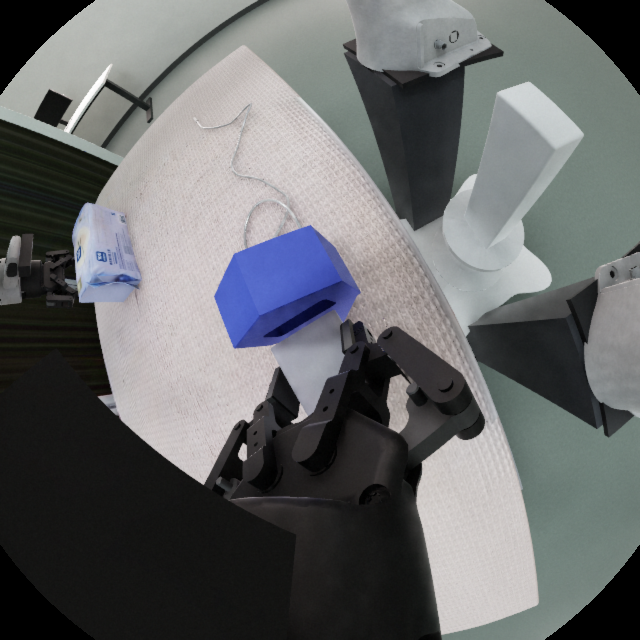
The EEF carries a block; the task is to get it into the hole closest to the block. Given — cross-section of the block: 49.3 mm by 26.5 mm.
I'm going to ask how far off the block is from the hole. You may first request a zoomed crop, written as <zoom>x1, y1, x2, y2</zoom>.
<zoom>240, 280, 370, 410</zoom>
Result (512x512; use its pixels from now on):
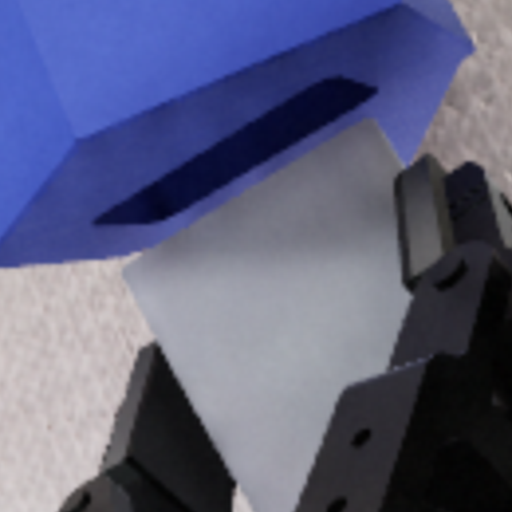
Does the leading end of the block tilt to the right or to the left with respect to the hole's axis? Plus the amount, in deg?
left, 4 degrees
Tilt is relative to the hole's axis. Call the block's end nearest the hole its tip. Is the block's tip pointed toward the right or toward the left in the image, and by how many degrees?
Toward the left, 4°
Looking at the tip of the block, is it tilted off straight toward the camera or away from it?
Away
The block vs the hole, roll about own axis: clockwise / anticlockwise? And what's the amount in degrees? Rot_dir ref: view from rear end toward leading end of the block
clockwise, 16 degrees
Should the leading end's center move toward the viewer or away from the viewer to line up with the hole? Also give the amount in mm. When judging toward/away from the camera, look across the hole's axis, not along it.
Unclear from this view: probably between 8 mm toward and 4 mm away. A closer look or another angle would help.
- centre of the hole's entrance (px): x=236, y=157
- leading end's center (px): x=257, y=206
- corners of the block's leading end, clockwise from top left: x=113, y=271, x=372, y=112, x=385, y=149, x=159, y=286
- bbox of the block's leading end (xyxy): [113, 112, 385, 286]
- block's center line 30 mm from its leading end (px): x=345, y=357
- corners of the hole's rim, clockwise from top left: x=81, y=226, x=330, y=73, x=385, y=90, x=161, y=223
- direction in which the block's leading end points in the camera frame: [-0.50, -0.83, 0.25]
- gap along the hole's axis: 9 mm
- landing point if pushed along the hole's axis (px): x=235, y=162
